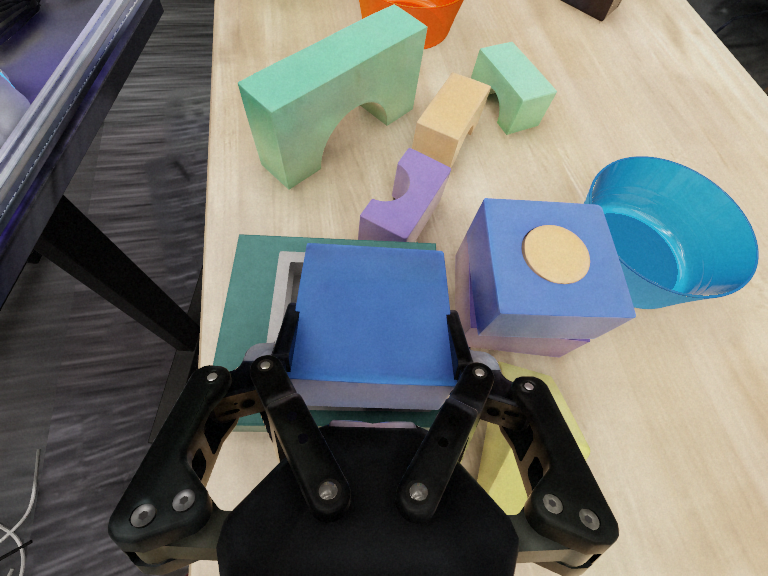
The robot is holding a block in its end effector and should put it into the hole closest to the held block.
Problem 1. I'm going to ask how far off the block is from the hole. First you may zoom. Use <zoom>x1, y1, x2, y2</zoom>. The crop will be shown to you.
<zoom>170, 120, 520, 470</zoom>
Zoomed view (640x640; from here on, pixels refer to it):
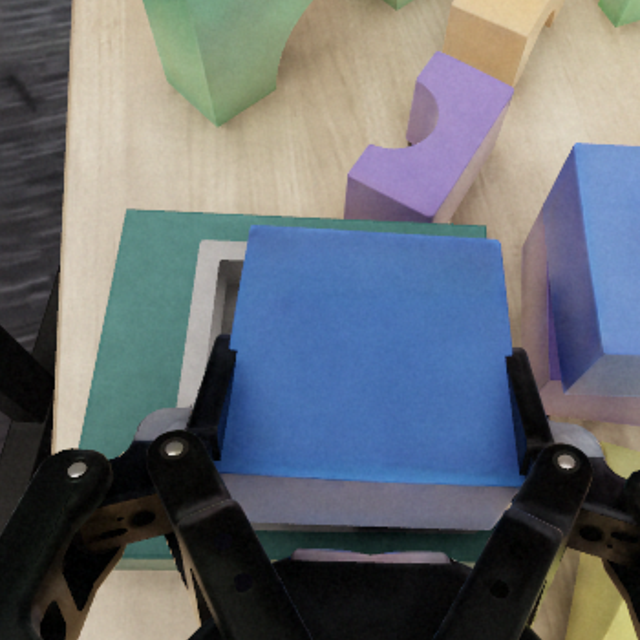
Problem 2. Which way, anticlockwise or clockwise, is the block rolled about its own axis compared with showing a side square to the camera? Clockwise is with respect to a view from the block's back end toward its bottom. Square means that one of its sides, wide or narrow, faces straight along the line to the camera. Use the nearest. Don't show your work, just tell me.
Anticlockwise
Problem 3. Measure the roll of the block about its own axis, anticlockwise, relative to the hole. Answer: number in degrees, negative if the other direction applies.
-1.0
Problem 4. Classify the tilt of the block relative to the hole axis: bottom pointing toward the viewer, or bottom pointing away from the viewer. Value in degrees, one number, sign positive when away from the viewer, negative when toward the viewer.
-9.5
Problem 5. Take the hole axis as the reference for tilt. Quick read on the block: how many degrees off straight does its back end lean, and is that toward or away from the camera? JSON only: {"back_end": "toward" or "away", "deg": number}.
{"back_end": "away", "deg": 9.5}
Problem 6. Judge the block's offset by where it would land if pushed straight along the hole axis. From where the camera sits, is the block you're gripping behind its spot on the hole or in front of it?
In front
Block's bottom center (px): [366, 403]
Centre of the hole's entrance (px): [331, 374]
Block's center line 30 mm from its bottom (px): [372, 353]
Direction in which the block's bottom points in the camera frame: [-0.08, 0.57, 0.82]
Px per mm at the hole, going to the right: 3.1
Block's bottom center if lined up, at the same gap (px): [331, 367]
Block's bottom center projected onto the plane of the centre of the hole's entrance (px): [365, 409]
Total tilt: 9.5°
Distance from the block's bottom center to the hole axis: 16.1 mm
